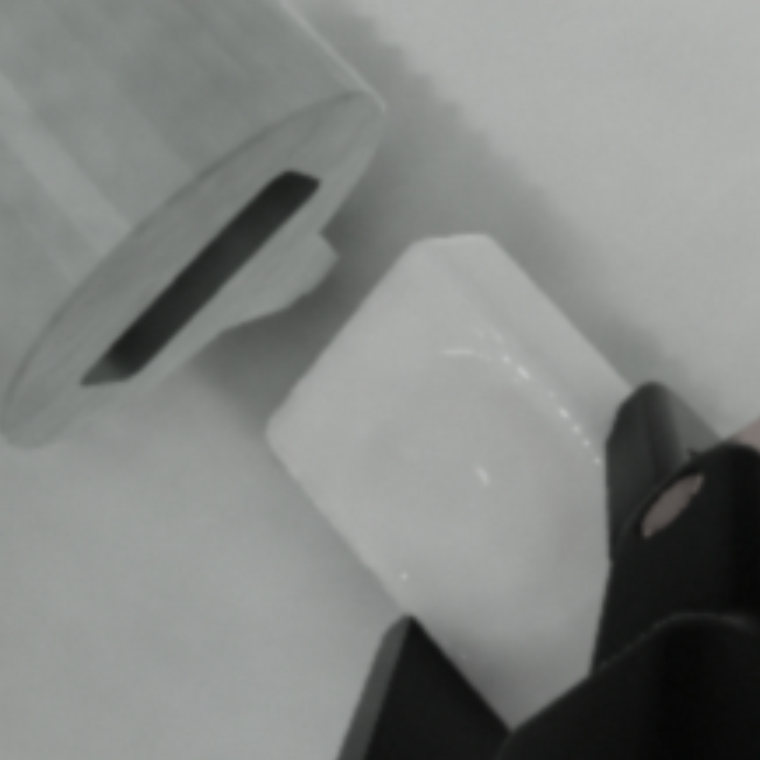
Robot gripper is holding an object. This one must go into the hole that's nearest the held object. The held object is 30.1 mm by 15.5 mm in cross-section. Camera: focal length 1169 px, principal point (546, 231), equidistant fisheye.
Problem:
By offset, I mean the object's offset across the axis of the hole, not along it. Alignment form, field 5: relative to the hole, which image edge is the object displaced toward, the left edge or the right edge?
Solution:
Right edge
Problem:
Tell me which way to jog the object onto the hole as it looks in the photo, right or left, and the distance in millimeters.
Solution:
Left, 9.4 millimeters
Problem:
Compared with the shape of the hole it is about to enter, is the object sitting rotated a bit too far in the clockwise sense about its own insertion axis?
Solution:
No
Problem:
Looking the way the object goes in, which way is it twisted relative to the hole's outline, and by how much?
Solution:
Counterclockwise, 19°
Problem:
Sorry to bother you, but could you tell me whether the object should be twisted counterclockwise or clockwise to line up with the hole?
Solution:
Clockwise
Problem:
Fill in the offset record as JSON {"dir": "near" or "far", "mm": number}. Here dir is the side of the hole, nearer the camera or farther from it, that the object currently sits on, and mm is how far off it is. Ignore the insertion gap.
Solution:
{"dir": "far", "mm": 4.6}
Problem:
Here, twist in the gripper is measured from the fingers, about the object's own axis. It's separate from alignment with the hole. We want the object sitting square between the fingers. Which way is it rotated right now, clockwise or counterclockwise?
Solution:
Right now it's rotated counterclockwise, by 12°.
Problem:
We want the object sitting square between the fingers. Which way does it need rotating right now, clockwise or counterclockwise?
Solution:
It needs rotating clockwise, by 12°.
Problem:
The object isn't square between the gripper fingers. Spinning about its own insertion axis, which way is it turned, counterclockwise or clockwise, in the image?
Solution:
counterclockwise
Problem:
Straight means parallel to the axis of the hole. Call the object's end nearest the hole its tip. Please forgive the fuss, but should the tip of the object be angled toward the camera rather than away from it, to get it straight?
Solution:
Yes
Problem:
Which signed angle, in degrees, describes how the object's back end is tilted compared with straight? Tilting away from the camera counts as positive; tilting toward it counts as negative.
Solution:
-12°
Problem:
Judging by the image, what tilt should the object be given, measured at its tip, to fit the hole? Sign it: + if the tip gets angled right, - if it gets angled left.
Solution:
-3°
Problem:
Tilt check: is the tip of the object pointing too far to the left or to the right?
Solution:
right
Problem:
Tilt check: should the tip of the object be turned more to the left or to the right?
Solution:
left
